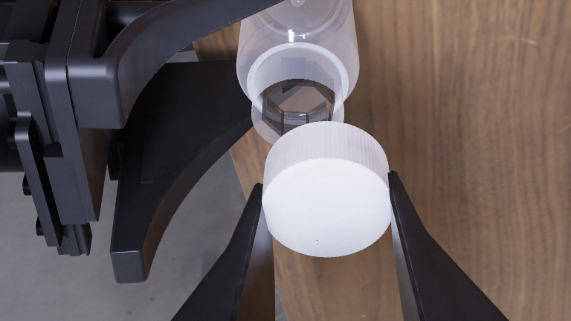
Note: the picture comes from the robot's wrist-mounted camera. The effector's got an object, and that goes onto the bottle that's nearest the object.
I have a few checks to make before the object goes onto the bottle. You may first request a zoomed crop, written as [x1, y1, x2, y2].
[180, 40, 450, 310]
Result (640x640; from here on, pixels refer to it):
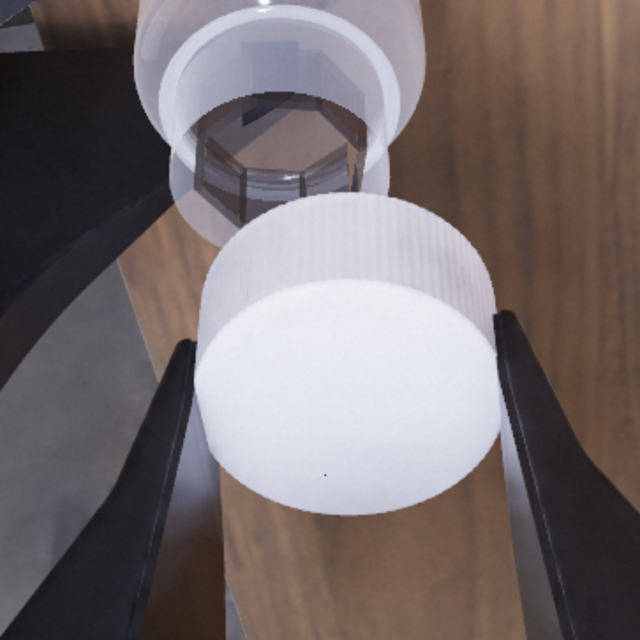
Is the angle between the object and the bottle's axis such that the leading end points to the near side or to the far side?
Far side
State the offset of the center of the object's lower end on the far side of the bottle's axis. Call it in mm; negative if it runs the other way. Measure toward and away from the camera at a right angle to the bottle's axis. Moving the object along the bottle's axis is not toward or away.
-5.2
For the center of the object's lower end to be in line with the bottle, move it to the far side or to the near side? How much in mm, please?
Far side, 5.2 mm
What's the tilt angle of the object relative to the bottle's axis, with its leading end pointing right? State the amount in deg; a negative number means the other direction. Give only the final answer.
1
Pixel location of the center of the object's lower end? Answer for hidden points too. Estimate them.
(347, 312)
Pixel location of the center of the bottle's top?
(280, 168)
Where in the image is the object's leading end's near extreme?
(345, 191)
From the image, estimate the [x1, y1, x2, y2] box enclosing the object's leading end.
[202, 191, 494, 421]
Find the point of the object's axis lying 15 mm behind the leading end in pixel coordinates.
(348, 391)
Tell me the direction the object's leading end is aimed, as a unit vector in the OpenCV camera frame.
[0.04, -0.61, 0.79]
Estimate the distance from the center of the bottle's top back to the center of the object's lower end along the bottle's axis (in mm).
34.9 mm
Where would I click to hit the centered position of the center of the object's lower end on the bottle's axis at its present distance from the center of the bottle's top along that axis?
(281, 343)
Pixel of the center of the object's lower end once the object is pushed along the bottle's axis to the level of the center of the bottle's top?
(337, 139)
